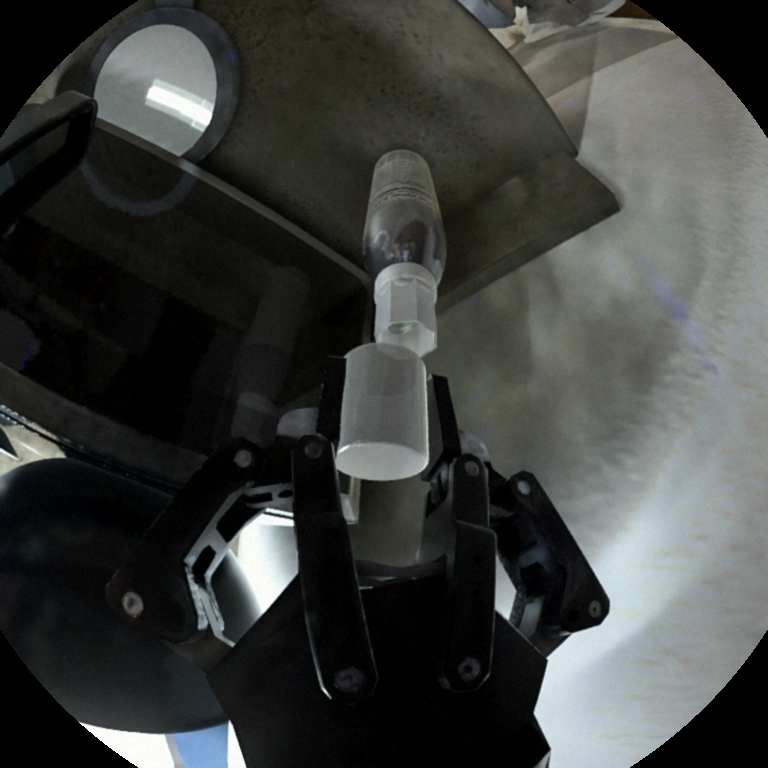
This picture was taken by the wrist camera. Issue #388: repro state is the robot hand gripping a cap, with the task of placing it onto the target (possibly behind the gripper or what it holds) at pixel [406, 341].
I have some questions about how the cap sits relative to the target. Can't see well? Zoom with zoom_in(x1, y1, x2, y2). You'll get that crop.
zoom_in(260, 240, 550, 530)
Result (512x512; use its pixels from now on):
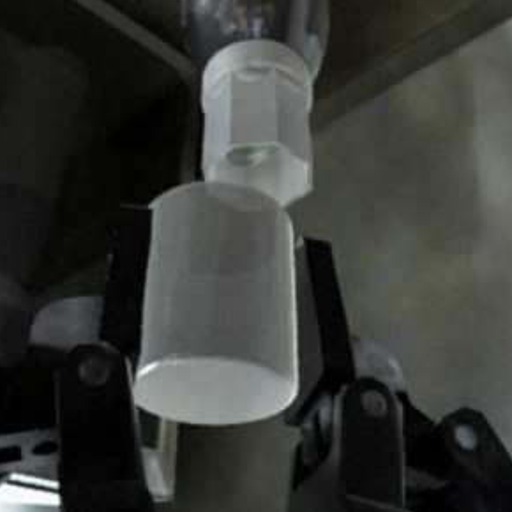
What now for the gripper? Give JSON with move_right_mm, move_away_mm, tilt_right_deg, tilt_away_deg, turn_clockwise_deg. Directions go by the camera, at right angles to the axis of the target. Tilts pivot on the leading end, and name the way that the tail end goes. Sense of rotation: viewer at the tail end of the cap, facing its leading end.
{"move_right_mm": 10.3, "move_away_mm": 3.1, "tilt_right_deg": -1, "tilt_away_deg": 7, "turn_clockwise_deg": 0}
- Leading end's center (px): [215, 234]
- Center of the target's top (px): [258, 178]
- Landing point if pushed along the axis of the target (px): [218, 170]
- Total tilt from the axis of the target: 7°
